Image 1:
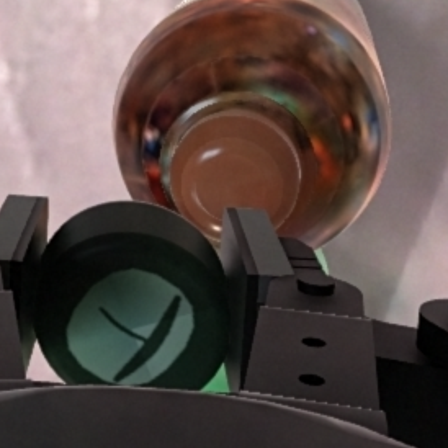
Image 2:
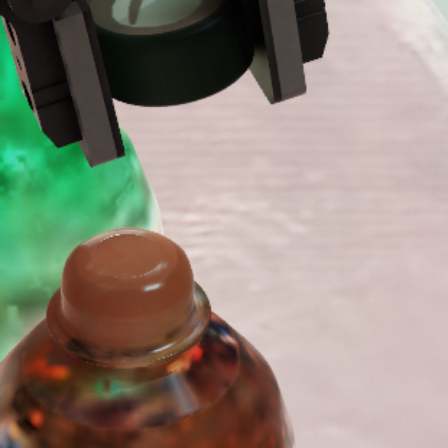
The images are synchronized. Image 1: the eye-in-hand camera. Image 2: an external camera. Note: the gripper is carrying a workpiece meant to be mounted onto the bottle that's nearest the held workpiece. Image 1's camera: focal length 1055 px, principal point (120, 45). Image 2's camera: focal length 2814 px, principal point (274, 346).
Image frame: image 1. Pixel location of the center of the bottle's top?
(231, 188)

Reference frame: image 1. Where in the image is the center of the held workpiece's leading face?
(131, 280)

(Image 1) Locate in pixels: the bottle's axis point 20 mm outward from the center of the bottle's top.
(222, 219)

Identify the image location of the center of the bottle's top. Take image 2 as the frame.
(126, 255)

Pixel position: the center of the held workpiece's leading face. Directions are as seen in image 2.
(175, 68)

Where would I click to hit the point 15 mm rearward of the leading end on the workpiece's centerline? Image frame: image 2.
(160, 1)

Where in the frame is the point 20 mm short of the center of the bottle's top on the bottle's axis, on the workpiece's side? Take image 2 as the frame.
(122, 172)

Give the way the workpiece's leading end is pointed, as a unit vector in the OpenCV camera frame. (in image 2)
[0.17, 0.78, 0.60]

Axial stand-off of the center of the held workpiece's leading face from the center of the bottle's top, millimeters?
36.4 mm

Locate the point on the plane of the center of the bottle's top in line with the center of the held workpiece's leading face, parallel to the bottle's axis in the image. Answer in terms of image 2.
(179, 221)

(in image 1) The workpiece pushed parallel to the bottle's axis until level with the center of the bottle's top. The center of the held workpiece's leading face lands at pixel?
(162, 213)

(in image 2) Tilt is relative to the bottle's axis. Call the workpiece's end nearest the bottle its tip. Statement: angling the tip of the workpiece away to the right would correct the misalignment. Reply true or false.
false

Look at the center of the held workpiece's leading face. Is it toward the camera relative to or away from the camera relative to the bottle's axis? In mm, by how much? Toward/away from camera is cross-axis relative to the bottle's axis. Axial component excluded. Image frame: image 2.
away, 10.3 mm

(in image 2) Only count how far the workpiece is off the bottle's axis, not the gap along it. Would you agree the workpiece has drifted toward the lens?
No

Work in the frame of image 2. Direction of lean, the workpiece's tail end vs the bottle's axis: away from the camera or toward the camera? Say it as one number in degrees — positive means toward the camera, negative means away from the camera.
-2.5

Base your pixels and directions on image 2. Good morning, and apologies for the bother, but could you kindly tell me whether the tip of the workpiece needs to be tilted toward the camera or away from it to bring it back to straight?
Away

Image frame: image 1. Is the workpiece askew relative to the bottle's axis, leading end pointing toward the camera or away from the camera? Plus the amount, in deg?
toward, 2.7°

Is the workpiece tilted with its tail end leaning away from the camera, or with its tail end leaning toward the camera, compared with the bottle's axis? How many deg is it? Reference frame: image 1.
away, 2.7°
